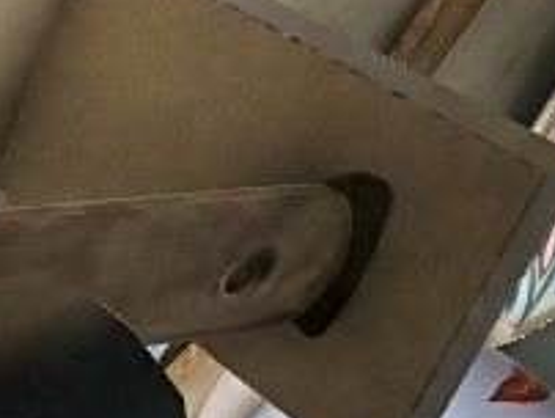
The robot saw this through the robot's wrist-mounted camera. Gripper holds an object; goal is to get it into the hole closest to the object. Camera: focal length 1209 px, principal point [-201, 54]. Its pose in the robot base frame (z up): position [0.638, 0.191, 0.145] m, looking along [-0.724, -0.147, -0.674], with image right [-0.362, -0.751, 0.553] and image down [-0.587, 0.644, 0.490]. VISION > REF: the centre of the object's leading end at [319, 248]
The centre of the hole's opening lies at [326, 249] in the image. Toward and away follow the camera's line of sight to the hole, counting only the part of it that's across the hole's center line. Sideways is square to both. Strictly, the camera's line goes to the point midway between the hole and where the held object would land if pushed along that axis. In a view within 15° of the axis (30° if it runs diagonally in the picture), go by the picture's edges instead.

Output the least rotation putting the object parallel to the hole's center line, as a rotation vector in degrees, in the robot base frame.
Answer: [7, -7, -1]
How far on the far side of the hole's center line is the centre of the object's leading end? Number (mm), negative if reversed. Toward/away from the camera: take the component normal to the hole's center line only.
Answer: -1
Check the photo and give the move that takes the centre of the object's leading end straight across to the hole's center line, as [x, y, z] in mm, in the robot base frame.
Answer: [-0.5, 0.5, 0.0]
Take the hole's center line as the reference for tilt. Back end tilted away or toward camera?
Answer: away
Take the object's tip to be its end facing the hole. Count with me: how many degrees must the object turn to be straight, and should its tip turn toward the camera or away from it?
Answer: 6 degrees, away from the camera.
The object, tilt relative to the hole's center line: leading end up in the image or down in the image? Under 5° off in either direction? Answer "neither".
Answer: Down
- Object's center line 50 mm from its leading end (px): [94, 270]
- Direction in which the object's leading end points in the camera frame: [0.88, 0.01, 0.48]
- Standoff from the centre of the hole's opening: 3 mm
